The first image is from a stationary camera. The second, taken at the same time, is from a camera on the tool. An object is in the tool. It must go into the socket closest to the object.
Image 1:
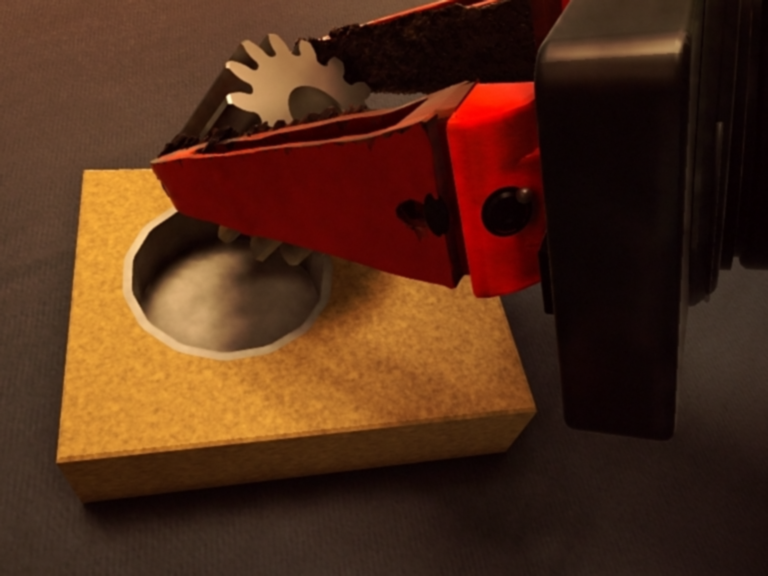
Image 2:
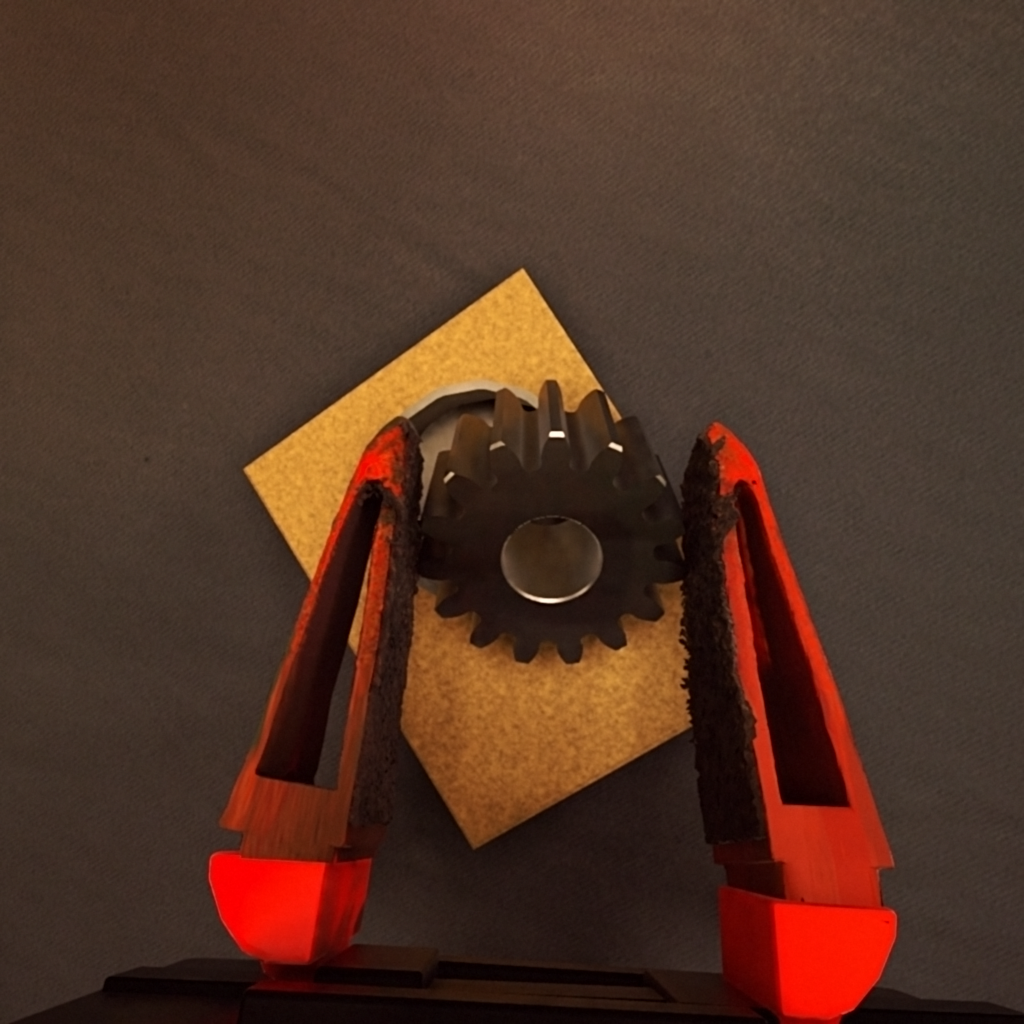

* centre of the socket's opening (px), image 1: (230, 270)
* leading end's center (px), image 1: (262, 183)
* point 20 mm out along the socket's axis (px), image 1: (228, 212)
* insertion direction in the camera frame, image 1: [-0.15, 0.58, 0.80]
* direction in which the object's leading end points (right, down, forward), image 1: [-0.60, 0.43, 0.67]
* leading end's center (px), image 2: (547, 489)
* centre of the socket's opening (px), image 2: (476, 493)
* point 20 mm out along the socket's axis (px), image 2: (451, 493)
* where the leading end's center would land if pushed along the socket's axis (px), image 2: (555, 489)
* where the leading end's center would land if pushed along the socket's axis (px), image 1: (262, 221)
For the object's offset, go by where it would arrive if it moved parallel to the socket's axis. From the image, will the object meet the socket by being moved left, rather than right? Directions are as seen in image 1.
Yes
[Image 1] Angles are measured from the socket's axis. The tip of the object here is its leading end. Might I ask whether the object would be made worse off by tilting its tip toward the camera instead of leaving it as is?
No
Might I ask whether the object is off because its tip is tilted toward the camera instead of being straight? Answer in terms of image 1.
No
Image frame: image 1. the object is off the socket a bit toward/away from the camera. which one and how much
away, 14.7 mm
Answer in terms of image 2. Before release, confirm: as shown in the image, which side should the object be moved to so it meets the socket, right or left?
Left
